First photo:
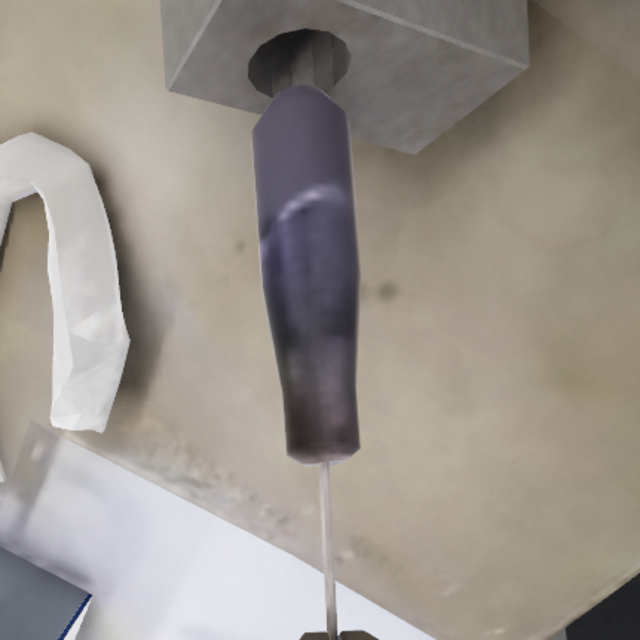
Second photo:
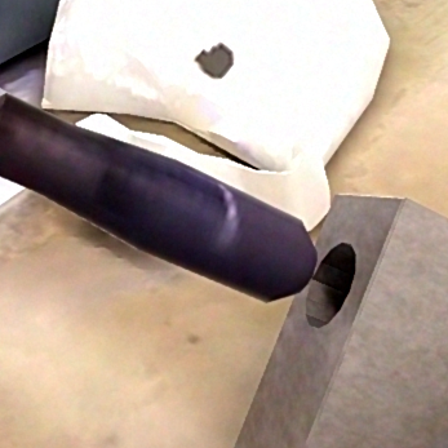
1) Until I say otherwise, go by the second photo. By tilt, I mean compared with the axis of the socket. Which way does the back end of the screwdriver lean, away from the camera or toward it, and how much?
Toward the camera, 3.3 degrees.
